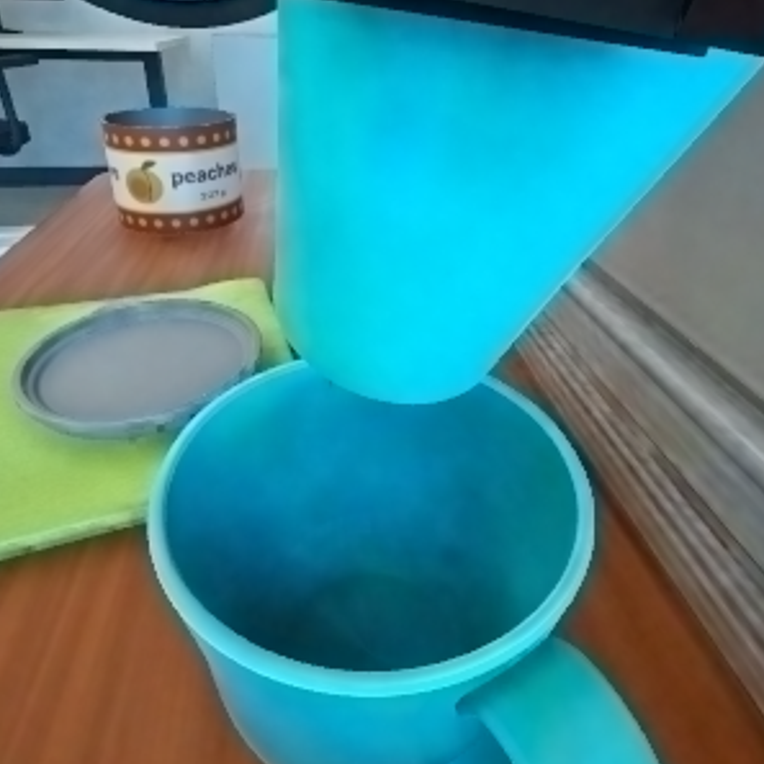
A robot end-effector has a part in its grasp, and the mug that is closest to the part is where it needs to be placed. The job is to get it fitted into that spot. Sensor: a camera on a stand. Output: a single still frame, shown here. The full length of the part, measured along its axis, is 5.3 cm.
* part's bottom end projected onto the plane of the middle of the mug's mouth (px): [384, 433]
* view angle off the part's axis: 46°
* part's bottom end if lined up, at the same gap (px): [377, 333]

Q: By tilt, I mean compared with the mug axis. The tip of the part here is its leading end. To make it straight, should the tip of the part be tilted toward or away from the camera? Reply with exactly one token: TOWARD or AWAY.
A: TOWARD

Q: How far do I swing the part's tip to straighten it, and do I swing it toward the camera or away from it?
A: 17°, toward the camera
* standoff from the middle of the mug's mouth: 0.0204 m
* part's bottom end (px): [388, 311]

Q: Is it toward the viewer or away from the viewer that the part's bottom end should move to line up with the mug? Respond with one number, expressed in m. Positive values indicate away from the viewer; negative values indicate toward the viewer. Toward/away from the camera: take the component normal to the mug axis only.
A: -0.0057

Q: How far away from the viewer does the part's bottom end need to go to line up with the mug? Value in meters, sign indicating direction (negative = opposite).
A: -0.0057

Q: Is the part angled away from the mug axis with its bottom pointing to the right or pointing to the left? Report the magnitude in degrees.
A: 14° left
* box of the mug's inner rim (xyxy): [165, 354, 580, 666]
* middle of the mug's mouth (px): [374, 461]
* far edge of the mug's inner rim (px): [378, 353]
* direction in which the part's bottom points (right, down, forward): [-0.26, 0.70, 0.66]
